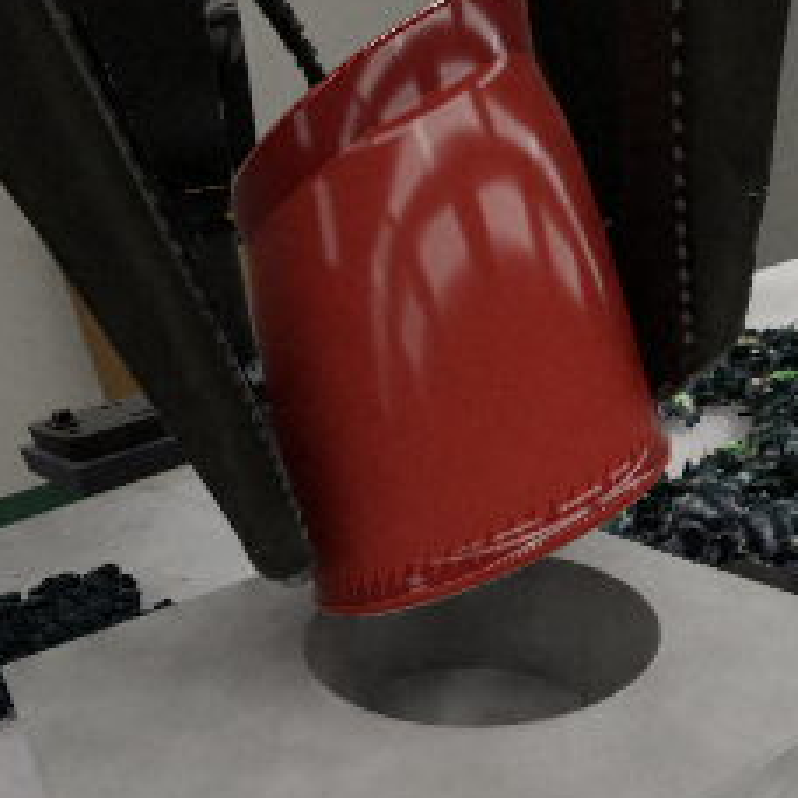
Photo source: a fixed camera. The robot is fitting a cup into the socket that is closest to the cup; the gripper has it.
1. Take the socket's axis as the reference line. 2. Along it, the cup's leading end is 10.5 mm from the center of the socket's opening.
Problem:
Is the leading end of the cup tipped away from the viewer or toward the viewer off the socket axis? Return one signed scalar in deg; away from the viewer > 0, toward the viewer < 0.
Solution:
-6
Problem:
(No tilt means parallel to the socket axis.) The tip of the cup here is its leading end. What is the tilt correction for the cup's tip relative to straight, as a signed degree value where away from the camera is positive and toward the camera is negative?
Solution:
+6°
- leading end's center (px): [472, 529]
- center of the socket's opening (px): [472, 622]
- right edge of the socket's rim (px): [657, 617]
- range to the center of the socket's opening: 7.7 cm
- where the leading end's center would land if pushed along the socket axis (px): [468, 620]
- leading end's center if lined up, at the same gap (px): [476, 531]
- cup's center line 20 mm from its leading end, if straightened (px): [484, 277]
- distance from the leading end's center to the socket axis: 1 mm
